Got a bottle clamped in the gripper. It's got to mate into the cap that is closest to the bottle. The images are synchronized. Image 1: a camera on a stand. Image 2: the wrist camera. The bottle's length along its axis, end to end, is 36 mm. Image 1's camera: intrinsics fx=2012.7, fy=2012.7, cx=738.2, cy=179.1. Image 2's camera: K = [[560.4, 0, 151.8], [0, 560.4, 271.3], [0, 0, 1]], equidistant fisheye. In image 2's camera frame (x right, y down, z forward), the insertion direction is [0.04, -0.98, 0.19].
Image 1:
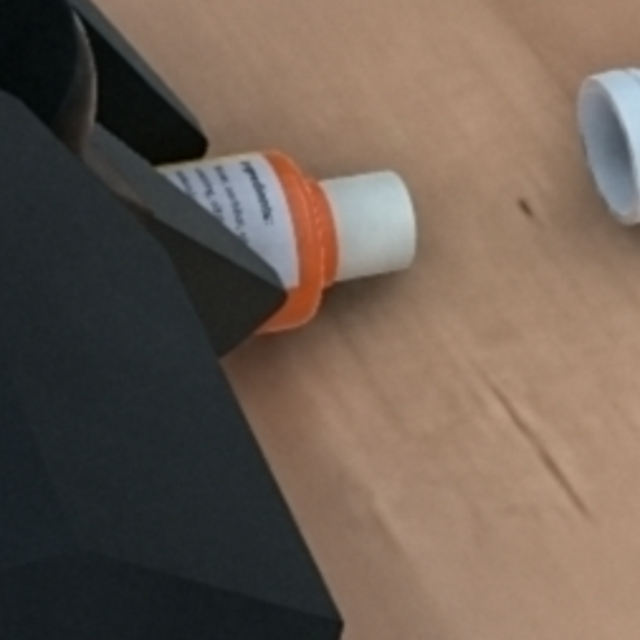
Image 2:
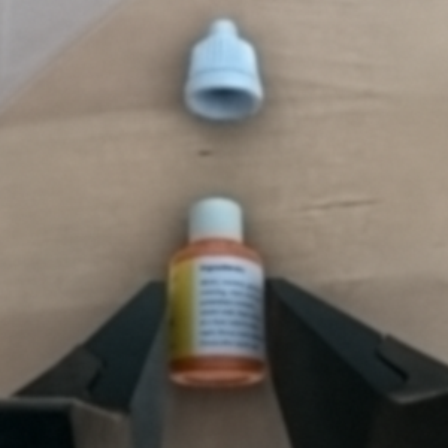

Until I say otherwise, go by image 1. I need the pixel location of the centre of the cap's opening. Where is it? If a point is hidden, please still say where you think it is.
[607, 151]
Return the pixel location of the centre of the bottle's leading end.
[396, 219]
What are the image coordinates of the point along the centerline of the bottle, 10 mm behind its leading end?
[308, 234]
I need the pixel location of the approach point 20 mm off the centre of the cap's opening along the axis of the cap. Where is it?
[437, 198]
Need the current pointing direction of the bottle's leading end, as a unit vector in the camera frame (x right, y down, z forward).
[0.85, -0.15, 0.51]
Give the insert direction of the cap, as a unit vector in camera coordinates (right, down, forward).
[0.89, -0.26, 0.37]
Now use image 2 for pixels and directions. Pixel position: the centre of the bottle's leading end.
[215, 210]
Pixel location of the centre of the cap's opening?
[223, 103]
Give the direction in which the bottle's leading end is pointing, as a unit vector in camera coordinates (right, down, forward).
[0.03, -0.93, 0.36]
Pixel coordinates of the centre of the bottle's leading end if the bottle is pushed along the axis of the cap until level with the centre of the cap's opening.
[216, 110]
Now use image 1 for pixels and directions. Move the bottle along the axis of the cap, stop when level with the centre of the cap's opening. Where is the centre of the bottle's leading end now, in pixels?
[600, 162]
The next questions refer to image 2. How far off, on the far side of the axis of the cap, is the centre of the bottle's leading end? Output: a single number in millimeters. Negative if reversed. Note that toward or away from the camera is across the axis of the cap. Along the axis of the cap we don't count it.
3.2
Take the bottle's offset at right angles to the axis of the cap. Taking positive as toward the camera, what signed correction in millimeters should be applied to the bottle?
+3.2 mm
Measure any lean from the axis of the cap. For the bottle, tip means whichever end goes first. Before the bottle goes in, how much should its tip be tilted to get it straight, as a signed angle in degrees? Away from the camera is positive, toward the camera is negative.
-10.2°
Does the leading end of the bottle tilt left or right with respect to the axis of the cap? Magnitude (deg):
1.8° left
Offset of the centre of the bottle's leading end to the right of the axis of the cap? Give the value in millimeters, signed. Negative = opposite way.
-1.7
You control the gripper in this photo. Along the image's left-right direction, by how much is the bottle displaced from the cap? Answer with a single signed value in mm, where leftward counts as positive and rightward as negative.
+1.7 mm
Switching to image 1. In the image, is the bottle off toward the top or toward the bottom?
Bottom
